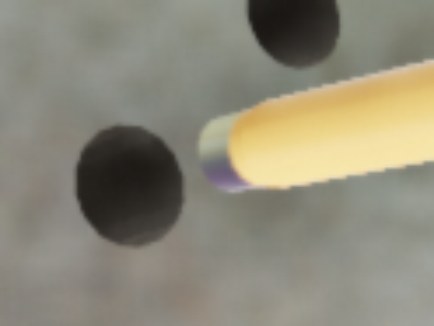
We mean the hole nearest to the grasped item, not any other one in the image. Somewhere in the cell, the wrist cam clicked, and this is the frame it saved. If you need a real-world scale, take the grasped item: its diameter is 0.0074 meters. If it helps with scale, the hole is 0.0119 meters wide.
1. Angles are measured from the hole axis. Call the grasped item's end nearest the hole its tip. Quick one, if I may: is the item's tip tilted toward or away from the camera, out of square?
Toward

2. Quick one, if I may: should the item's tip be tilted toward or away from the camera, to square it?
Away
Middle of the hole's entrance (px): [130, 185]
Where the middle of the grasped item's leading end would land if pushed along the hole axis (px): [124, 189]
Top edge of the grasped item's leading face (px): [209, 119]
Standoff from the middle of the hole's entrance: 1.76 cm
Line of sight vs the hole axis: 31 degrees

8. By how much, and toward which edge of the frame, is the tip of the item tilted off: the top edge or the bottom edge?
4° toward the top edge

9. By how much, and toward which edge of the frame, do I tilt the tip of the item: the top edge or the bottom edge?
4° toward the bottom edge
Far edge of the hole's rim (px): [180, 168]
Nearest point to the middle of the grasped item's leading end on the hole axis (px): [226, 152]
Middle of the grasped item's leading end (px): [219, 155]

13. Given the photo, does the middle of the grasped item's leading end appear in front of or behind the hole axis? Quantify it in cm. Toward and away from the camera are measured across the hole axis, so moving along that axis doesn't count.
0.08 cm in front

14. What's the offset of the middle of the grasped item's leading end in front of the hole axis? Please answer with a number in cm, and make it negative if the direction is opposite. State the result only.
+0.08
